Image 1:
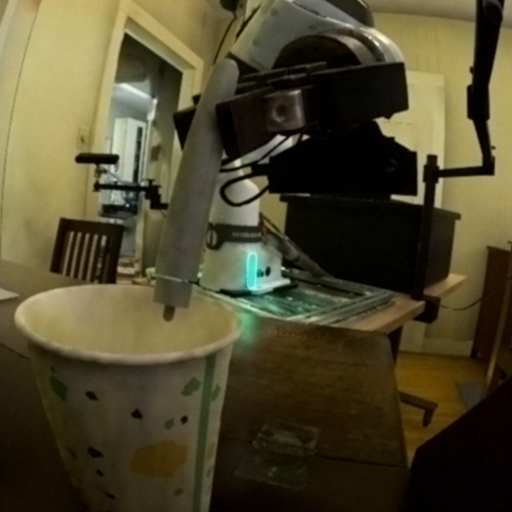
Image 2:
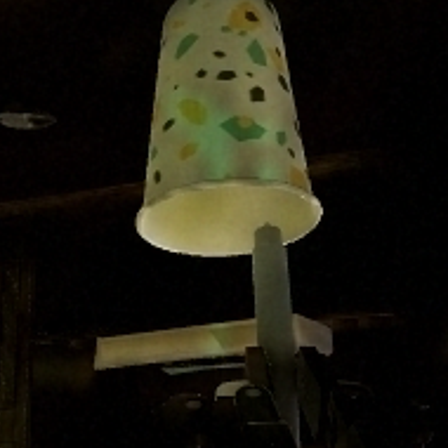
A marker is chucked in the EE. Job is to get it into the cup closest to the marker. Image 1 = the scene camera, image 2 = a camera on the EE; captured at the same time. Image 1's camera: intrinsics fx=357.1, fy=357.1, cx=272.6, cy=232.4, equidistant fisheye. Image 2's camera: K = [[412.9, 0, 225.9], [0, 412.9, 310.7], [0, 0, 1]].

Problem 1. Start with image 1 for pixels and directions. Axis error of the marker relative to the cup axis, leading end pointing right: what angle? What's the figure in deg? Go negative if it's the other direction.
-9.2
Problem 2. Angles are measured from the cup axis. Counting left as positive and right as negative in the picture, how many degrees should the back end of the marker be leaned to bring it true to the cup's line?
9.2°
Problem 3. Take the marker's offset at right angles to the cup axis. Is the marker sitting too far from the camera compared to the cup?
No
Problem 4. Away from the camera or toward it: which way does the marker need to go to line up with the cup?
away
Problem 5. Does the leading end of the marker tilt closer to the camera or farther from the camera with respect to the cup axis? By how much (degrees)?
11.3° closer
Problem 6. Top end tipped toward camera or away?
away
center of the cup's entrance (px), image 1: (128, 312)
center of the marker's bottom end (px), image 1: (167, 321)
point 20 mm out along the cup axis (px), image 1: (129, 261)
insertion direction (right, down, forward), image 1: [-0.08, 1.00, 0.06]
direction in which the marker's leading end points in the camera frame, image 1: [-0.16, 0.97, -0.18]
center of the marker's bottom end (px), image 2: (266, 223)
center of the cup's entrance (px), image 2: (229, 226)
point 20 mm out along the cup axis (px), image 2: (231, 266)
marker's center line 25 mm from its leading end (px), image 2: (270, 268)
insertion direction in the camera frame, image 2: [-0.05, -0.98, 0.17]
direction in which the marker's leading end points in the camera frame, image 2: [-0.02, -0.91, 0.41]
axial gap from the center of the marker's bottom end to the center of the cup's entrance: 0 mm
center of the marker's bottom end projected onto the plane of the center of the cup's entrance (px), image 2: (266, 222)
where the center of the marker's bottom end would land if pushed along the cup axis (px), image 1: (167, 322)
